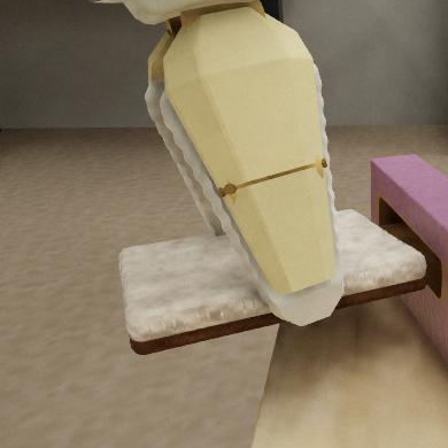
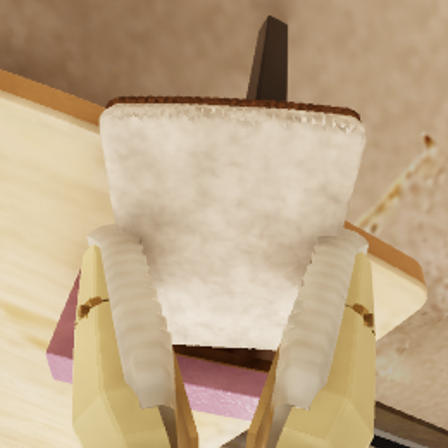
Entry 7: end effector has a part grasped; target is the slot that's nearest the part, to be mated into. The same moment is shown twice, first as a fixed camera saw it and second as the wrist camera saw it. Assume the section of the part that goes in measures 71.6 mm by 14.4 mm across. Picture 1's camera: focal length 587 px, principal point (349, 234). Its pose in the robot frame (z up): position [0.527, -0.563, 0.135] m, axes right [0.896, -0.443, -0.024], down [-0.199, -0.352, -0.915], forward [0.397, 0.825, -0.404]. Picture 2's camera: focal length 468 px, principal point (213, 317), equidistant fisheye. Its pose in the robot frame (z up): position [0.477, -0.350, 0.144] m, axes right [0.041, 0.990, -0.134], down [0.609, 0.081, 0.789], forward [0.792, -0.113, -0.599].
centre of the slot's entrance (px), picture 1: (406, 241)
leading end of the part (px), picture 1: (388, 243)
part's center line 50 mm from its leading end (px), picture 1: (274, 266)
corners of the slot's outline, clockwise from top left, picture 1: (378, 194), (443, 261), (441, 301), (378, 226)
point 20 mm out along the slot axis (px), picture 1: (361, 247)
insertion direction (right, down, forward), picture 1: [0.96, -0.13, 0.24]
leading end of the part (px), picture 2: (222, 336)
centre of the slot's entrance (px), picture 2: (219, 346)
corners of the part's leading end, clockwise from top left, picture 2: (144, 320), (301, 327), (303, 352), (140, 345)
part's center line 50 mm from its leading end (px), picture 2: (226, 253)
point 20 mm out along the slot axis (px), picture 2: (227, 319)
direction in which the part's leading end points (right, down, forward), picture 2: [-0.01, 0.60, 0.80]
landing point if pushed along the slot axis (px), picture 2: (219, 346)
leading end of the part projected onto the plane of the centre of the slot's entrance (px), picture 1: (406, 241)

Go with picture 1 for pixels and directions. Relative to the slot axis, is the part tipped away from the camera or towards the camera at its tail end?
towards

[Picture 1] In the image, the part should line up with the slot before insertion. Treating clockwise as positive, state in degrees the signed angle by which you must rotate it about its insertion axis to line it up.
+6°

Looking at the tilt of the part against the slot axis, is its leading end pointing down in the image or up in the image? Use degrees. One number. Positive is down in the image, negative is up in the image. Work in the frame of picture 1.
-3

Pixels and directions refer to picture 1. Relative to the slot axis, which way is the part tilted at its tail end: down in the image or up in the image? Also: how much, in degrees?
down, 3°

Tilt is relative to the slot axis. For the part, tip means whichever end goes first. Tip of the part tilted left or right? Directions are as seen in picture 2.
Right

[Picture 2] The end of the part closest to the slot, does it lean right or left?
It leans right.
